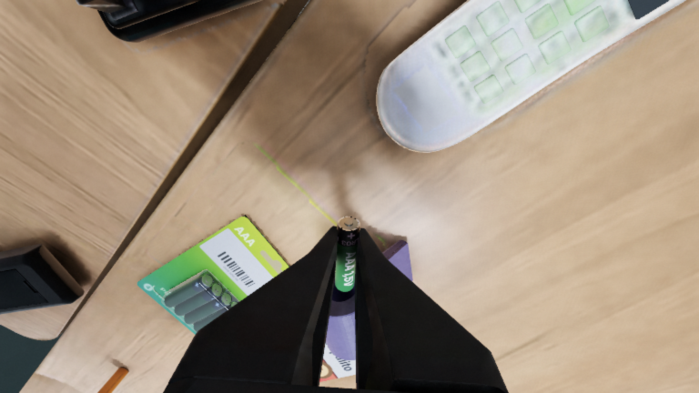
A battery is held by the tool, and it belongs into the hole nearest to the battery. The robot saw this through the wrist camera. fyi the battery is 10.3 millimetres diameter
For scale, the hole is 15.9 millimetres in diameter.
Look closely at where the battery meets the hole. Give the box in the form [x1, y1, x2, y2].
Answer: [270, 230, 390, 350]
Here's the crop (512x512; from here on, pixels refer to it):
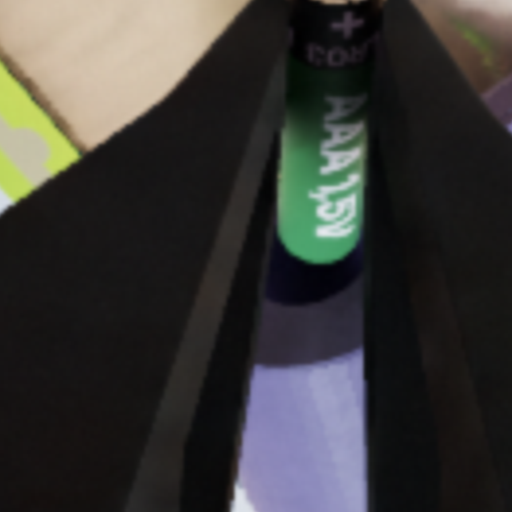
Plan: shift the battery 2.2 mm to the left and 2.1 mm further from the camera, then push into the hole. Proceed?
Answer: No. Tilt the battery's tail end 11° to the left and 16° further from the camera, pivoting on its leading end. Then make that move, and push it straight in.
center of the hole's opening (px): (308, 256)
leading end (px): (319, 229)
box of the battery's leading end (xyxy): [278, 194, 360, 265]
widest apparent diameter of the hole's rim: 125 px
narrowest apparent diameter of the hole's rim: 88 px
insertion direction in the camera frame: [0.20, 0.90, 0.39]
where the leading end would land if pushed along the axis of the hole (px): (328, 262)
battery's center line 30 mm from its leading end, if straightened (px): (264, 29)
